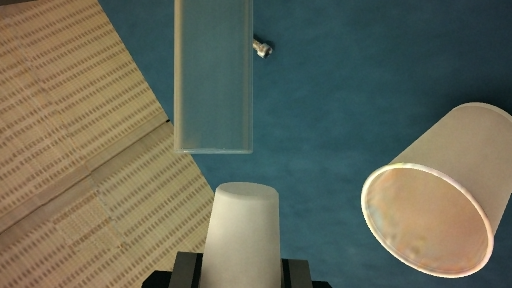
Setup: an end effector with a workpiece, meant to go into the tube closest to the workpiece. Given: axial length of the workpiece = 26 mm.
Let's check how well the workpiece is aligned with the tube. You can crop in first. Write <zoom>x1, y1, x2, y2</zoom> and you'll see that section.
<zoom>170, 8, 450, 288</zoom>
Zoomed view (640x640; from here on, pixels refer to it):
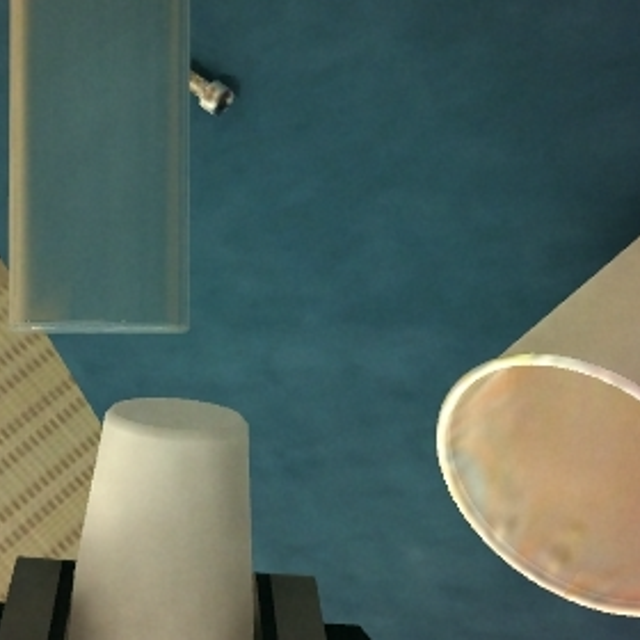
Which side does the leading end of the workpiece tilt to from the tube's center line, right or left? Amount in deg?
4° right
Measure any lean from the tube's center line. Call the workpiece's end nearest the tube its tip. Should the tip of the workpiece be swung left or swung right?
It should be swung left.
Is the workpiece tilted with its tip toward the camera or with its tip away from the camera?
It's tilted 10° with its tip toward the camera.
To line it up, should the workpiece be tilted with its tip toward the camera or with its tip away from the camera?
Tilt it 10° with its tip away from the camera.
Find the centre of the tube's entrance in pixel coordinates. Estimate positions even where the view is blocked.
(99, 332)
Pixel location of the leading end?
(177, 413)
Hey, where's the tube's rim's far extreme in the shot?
(101, 332)
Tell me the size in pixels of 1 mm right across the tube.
8.6
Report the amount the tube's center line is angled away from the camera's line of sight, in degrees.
90
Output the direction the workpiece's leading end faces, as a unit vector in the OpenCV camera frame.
[0.08, -0.98, -0.16]
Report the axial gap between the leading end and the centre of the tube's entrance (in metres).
0.0085
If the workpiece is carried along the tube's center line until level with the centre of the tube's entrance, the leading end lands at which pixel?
(177, 332)
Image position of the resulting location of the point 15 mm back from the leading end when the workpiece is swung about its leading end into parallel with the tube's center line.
(176, 555)
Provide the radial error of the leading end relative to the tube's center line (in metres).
0.0169
